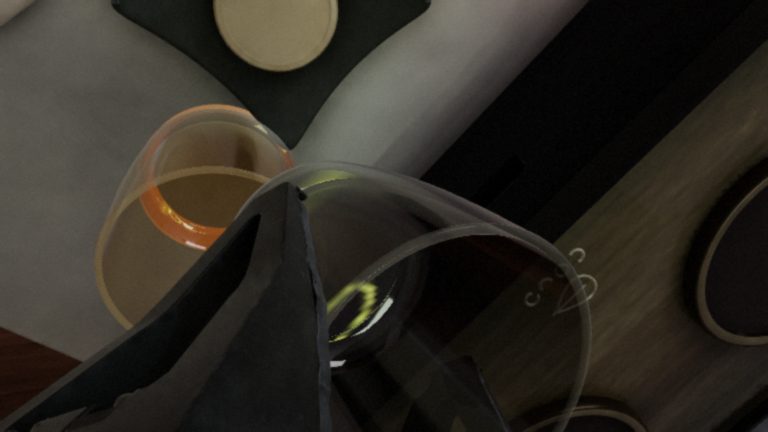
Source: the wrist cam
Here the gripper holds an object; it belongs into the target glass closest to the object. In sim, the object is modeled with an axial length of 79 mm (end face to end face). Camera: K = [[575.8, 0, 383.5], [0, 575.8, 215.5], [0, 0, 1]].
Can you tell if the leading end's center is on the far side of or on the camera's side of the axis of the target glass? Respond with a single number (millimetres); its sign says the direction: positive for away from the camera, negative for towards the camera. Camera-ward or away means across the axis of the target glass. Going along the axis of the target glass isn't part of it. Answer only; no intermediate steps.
-6
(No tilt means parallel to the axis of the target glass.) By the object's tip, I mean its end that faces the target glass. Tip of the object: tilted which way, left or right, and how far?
12° to the left
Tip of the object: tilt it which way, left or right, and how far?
12° to the right
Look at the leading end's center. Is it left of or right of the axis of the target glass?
right
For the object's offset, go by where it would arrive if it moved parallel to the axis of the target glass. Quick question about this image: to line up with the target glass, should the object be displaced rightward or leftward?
It should be displaced leftward.
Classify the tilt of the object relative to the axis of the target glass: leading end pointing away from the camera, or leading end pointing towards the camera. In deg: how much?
9 deg away
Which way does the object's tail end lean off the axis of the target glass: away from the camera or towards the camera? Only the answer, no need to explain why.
towards
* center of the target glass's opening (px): (216, 271)
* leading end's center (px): (321, 256)
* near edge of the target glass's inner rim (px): (201, 173)
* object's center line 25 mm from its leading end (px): (351, 288)
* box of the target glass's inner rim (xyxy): [101, 174, 320, 354]
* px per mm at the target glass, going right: 3.2
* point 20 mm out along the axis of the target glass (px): (214, 308)
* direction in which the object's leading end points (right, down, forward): [-0.43, -0.29, 0.86]
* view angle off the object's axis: 29 deg
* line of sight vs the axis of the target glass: 32 deg
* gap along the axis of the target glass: 9 mm
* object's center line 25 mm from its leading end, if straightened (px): (333, 303)
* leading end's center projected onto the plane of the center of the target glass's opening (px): (317, 242)
